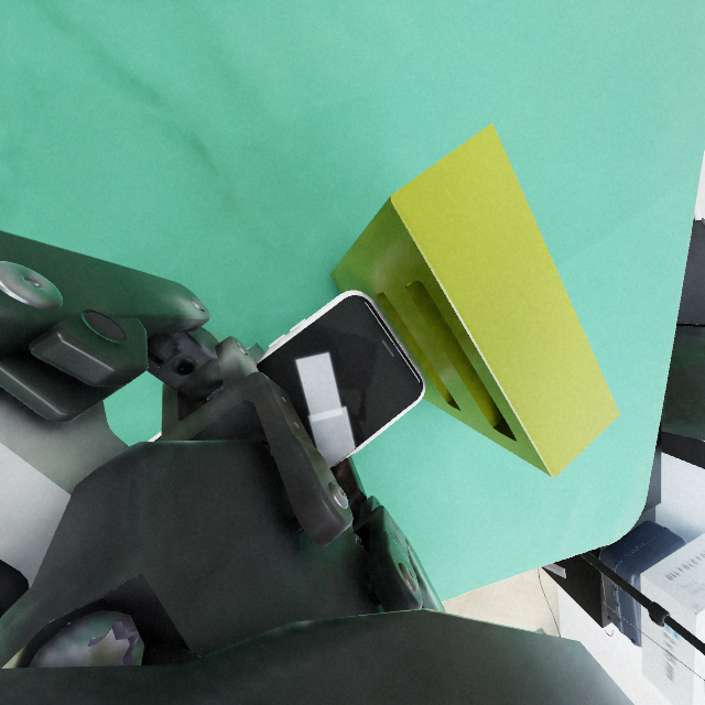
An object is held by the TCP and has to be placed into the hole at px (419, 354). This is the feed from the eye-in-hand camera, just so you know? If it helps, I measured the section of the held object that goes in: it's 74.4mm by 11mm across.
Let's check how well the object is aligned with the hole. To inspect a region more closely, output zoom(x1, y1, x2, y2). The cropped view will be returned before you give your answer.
zoom(250, 240, 520, 510)
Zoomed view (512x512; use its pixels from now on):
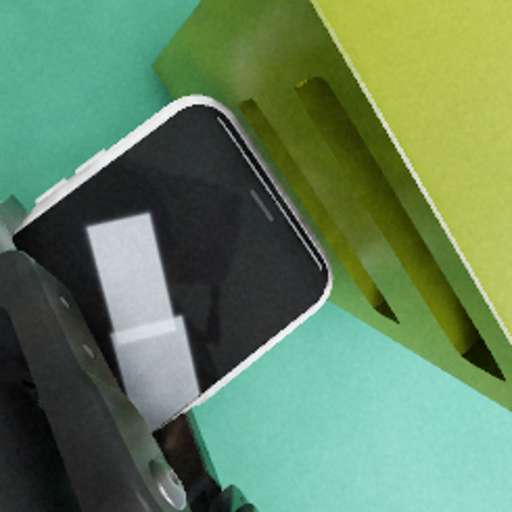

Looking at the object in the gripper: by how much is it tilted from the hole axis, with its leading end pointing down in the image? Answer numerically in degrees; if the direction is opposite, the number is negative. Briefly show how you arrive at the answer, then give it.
Leading end at [278, 186]
50 mm back along its center line: [140, 291]
If it were straight, that would be at [142, 295]
The difference has a component of 4.0 px up in the image
At about 3.54 px/mm, that's 4.0 / 3.54 = 1.1 mm
Its tail end leans asin(1.1 / 50) = 1° that way, so its leading end points down in the image
Answer: 1

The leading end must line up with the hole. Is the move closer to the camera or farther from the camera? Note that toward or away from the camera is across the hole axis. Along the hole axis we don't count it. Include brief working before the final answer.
Leading end at [278, 186], hole at [321, 217]
Gap along the axis ≈ 2.0 mm
Pushed straight in, it lands at [283, 182]
Its miss has a component of 5.8 px farther from the camera
Scale that way ≈ 1.07 px/mm
Offset = 5.8 / 1.07 = 5.4 mm
Answer: closer

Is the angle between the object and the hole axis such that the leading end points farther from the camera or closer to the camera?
closer

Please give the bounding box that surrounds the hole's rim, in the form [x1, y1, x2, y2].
[235, 97, 403, 326]

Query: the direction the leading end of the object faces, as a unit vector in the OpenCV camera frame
[0.79, -0.60, 0.06]

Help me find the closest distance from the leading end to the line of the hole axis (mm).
15.3 mm
